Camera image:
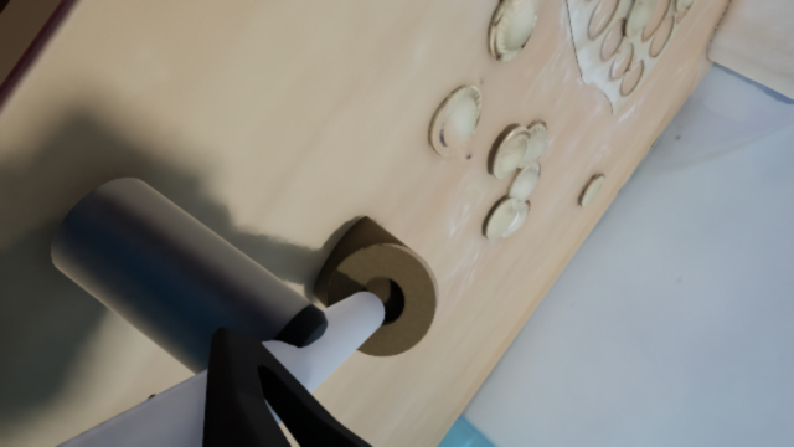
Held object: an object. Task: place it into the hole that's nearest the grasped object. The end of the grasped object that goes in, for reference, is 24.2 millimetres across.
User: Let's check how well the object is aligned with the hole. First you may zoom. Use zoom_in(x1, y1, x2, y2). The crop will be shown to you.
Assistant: zoom_in(290, 260, 430, 400)
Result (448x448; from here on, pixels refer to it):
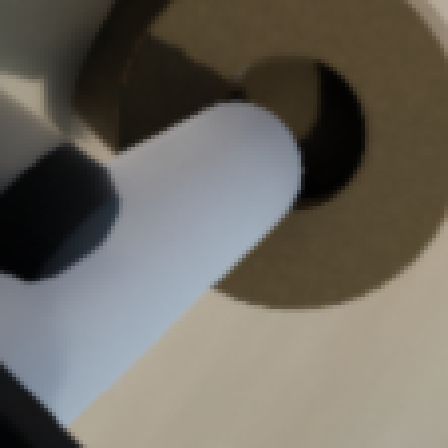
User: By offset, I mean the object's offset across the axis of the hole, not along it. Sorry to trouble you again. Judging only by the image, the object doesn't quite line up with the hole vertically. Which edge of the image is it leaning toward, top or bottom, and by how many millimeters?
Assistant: Bottom, 6.3 mm
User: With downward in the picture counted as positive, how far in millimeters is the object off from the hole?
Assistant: +6.3 mm
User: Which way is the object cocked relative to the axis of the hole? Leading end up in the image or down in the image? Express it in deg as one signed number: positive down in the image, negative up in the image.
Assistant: 1
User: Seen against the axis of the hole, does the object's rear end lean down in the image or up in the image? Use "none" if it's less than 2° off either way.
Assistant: none
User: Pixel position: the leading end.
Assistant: [236, 168]
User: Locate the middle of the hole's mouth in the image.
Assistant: [287, 132]
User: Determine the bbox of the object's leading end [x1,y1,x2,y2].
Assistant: [172, 102, 302, 234]
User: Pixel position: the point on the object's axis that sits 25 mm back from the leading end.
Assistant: [205, 191]
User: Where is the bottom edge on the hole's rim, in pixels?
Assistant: [287, 211]
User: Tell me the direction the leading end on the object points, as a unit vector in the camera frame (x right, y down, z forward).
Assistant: [0.15, 0.01, 0.99]
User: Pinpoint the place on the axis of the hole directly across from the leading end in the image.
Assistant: [284, 135]
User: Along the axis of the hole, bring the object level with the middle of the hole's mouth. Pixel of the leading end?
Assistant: [240, 165]
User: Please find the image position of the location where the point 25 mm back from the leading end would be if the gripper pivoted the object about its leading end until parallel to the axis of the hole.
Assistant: [204, 194]
